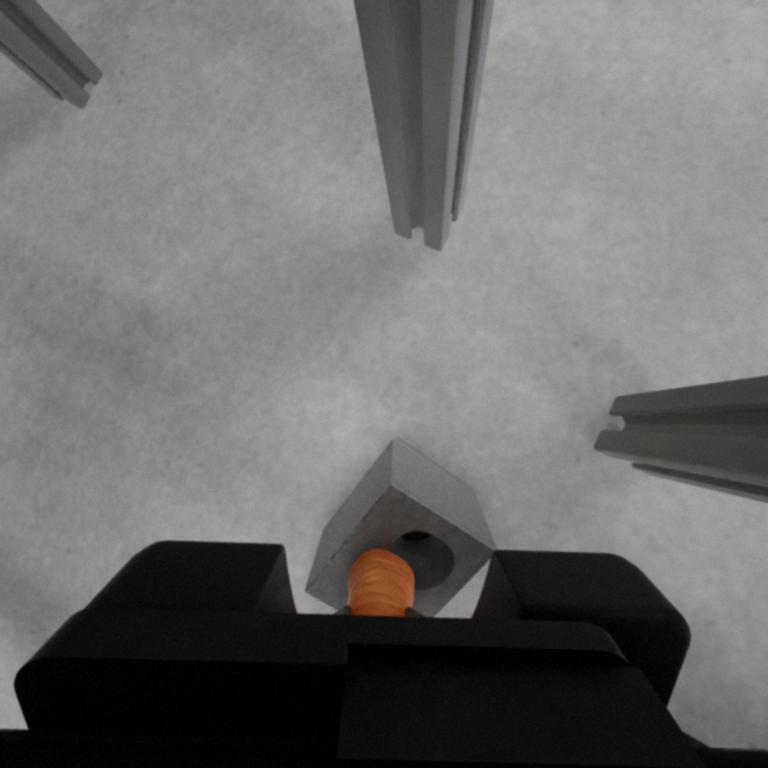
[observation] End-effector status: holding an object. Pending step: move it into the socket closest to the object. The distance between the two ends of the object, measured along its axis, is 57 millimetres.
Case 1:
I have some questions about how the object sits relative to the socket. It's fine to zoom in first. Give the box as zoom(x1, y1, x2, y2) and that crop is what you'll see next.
zoom(210, 410, 480, 680)
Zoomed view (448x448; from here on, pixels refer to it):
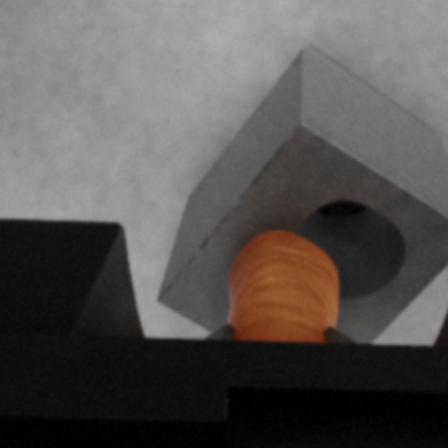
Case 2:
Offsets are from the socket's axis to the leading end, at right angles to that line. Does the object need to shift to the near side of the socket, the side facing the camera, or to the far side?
near
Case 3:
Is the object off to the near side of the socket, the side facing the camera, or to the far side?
far
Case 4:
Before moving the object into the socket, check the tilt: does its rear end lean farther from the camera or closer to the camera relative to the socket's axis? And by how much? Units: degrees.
Closer, 5 degrees
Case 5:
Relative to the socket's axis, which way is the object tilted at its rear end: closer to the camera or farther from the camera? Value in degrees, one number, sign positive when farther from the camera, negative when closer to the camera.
-5
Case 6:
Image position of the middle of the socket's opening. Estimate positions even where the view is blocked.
[345, 251]
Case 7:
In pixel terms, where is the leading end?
[281, 277]
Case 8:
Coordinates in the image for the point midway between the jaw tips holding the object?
[274, 342]
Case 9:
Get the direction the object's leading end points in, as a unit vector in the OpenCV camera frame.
[0.02, -0.18, 0.98]
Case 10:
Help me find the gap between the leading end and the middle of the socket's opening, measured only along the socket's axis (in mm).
0.9 mm
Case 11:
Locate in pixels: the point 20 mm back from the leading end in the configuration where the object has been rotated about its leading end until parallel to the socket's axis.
[278, 341]
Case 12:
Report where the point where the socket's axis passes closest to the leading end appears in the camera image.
[345, 253]
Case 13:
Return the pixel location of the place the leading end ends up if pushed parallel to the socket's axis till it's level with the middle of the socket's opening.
[281, 274]
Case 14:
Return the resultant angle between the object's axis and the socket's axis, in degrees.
5 degrees
